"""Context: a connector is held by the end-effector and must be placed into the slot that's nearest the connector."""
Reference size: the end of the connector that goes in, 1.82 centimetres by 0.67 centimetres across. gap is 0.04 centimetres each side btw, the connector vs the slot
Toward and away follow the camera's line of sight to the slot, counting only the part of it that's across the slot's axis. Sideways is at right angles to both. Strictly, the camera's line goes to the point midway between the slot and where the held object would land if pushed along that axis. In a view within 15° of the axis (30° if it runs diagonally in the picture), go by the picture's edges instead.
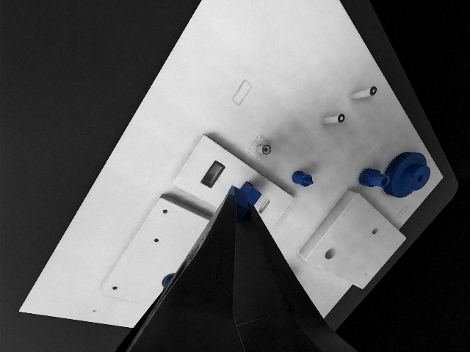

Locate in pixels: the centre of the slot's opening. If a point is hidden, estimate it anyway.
(213, 174)

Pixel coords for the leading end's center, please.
(229, 197)

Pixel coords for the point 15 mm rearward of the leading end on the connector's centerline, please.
(234, 205)

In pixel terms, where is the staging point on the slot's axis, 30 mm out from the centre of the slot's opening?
(216, 185)

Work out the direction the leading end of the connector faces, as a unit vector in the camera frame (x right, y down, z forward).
[-0.21, -0.19, 0.96]

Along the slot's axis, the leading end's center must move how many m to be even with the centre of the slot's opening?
Can't tell exactly at this size: probably 0.0190 to 0.0330 m. A closer look would settle it.

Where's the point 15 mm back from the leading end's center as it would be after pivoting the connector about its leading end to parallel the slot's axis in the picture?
(234, 207)

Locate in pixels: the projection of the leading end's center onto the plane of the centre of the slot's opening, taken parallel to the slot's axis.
(223, 184)

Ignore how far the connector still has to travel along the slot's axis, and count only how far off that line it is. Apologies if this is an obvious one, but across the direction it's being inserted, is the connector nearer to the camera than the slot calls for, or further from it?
further

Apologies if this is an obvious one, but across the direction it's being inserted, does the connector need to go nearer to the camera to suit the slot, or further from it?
nearer

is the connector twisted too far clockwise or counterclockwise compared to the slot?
counterclockwise
